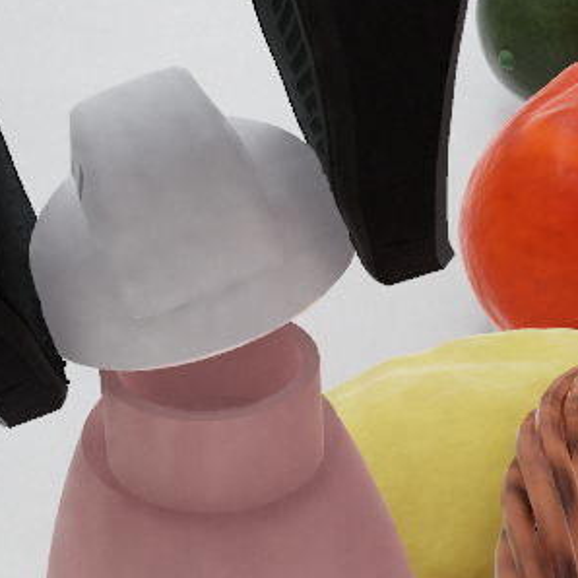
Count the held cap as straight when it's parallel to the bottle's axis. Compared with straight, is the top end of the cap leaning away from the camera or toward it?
Away
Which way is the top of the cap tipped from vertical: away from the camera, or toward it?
away
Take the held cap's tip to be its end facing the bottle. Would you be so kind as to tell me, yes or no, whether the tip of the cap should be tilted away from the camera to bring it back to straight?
Yes
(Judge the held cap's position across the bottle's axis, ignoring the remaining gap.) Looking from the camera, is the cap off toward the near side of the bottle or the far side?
Far side
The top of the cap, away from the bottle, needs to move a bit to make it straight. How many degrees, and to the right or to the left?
14° to the right
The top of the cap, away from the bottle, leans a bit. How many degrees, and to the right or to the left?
14° to the left
